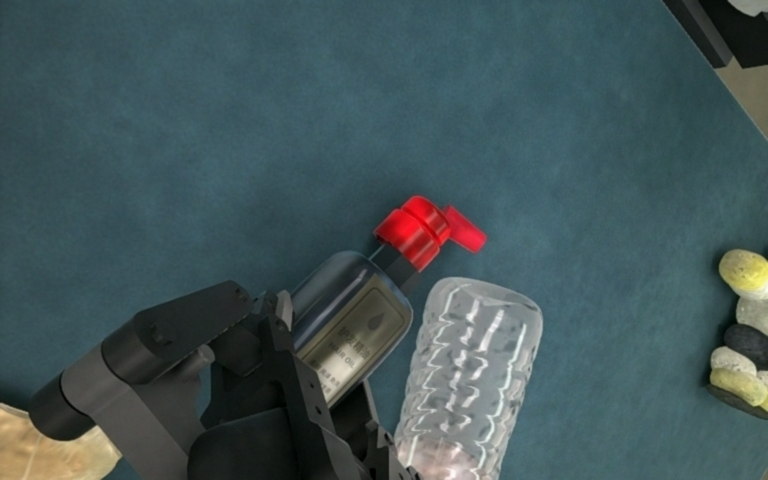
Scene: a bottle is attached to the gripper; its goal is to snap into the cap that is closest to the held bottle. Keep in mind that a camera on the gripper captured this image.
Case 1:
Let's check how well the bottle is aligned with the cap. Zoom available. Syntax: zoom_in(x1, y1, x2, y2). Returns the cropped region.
zoom_in(290, 180, 510, 400)
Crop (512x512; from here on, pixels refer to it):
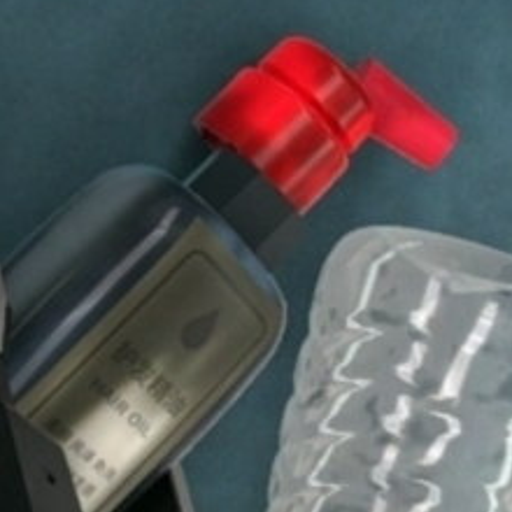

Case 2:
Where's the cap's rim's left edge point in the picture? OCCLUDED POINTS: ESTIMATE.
(199, 126)

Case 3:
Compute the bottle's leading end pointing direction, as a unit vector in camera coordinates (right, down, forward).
[0.70, -0.69, 0.20]

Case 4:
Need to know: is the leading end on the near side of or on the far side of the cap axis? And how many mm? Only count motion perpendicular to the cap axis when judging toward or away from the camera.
Unclear from this view: somewhere between 15.0 mm to the near side and 1.0 mm to the far side. I'd look again from closer, or from another side.

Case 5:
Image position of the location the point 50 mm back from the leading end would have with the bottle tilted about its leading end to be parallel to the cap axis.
(89, 370)

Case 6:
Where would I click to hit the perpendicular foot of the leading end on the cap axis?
(238, 176)

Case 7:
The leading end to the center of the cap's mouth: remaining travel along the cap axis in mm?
1.9 mm

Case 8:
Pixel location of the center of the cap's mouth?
(244, 170)

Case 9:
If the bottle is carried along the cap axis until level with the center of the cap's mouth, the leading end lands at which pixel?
(269, 183)

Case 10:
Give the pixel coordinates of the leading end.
(263, 190)

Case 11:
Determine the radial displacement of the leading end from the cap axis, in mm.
13.5 mm

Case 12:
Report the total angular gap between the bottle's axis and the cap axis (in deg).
4.1°
